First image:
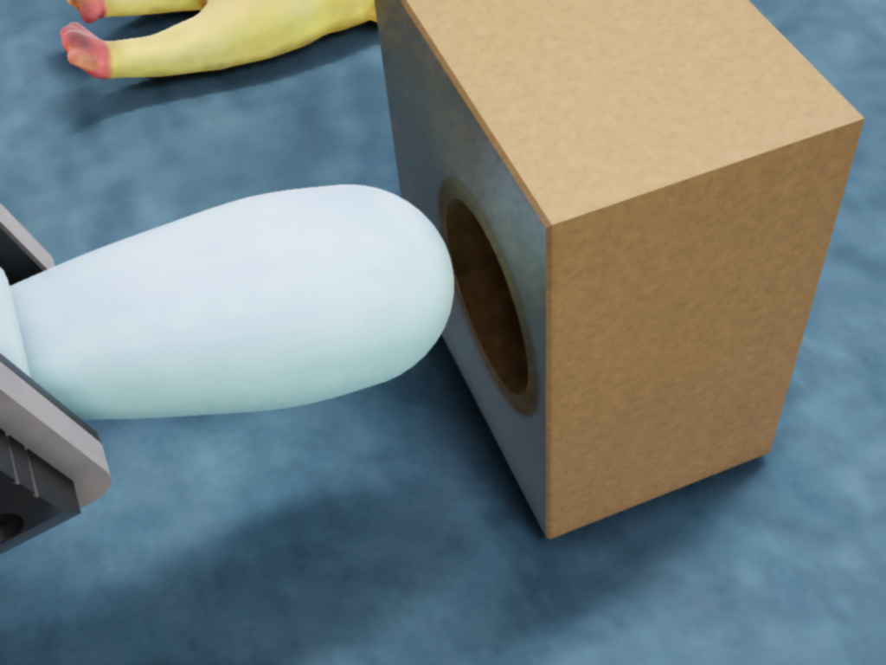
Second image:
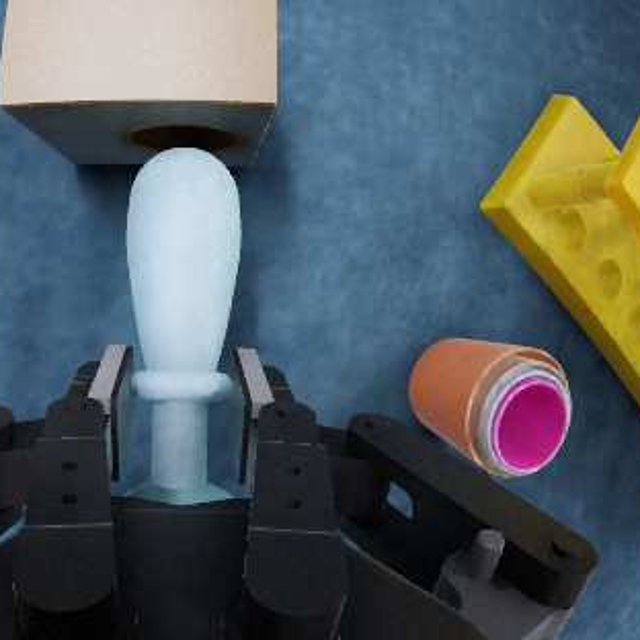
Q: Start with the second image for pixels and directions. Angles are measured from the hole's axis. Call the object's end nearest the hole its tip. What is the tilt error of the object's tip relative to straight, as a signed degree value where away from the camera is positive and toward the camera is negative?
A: +11.8°
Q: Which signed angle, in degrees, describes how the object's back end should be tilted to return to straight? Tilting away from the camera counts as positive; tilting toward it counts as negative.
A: +11.8°
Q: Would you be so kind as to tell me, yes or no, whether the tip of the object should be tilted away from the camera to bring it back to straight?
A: No
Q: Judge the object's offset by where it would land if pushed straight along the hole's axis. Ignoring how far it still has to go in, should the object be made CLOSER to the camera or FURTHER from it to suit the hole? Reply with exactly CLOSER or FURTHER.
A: FURTHER
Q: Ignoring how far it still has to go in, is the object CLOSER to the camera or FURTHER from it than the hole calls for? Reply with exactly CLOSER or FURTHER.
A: CLOSER
